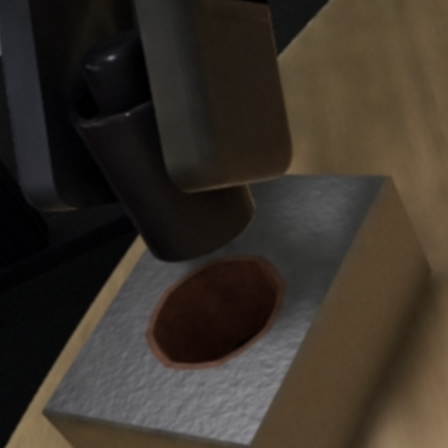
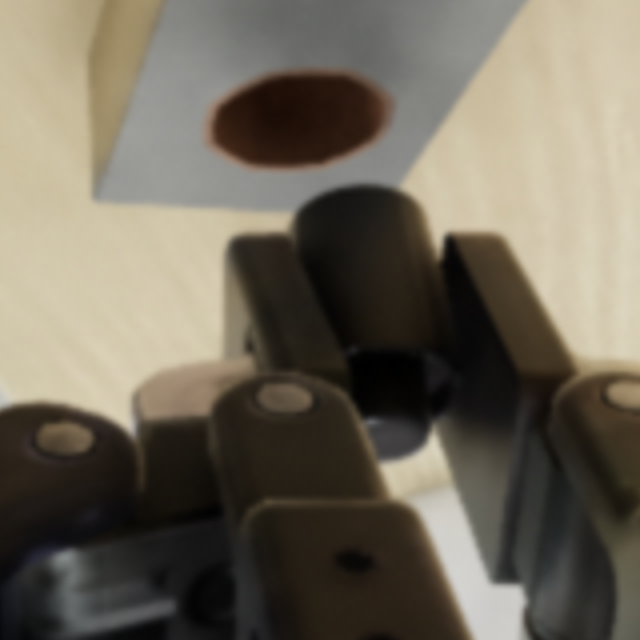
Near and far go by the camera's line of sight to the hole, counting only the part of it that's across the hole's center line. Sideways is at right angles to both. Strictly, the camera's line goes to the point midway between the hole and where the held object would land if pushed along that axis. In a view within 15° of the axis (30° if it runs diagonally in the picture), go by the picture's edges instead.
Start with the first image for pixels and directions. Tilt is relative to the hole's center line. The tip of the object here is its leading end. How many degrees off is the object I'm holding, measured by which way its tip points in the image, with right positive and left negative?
-5°
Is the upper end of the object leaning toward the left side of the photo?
No
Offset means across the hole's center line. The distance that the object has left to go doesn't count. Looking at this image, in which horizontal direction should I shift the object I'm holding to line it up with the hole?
To the left.
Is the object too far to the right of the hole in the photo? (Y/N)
Y
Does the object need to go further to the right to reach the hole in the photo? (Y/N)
N
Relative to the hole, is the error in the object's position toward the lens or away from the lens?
Toward the lens
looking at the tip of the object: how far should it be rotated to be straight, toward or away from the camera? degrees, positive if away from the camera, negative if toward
+10°
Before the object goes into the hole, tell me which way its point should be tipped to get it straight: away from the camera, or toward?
Away
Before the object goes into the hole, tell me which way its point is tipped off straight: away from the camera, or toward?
Toward
